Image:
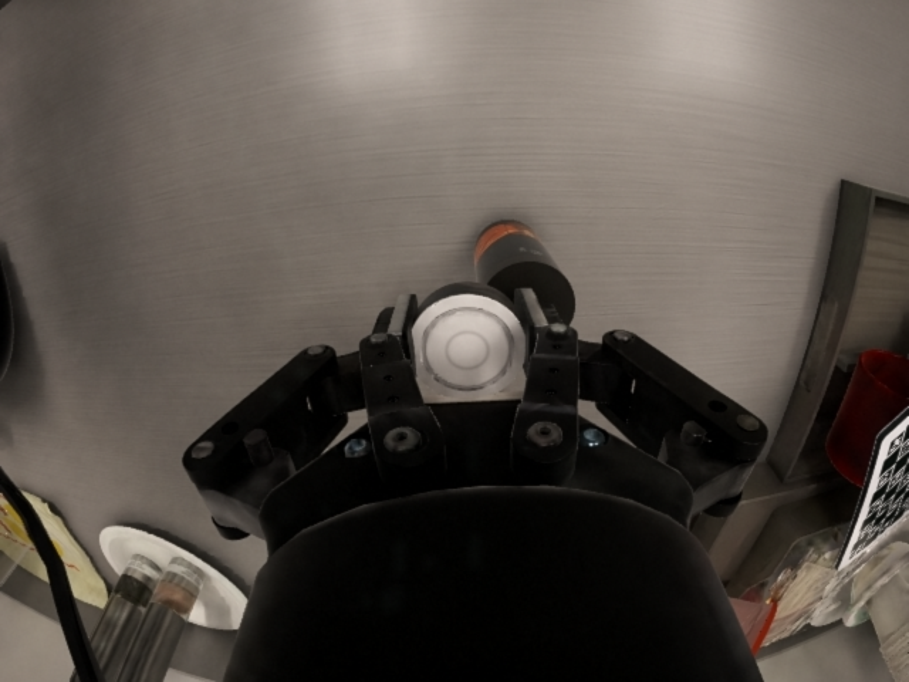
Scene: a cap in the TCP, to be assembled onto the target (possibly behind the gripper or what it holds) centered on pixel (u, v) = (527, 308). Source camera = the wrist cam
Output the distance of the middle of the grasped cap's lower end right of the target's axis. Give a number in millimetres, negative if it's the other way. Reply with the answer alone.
-25.0
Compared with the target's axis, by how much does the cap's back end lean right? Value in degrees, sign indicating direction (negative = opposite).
0
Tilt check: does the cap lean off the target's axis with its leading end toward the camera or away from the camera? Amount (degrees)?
0°
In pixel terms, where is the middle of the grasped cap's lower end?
(467, 334)
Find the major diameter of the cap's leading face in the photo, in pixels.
111
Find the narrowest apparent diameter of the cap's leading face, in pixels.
99
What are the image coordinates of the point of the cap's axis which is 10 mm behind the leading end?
(467, 347)
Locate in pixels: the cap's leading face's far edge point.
(477, 380)
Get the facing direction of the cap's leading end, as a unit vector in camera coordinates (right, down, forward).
[0.02, -0.46, 0.89]
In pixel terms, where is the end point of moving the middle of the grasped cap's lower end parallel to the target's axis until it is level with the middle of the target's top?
(466, 309)
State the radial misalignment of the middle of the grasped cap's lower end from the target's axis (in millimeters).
25.4
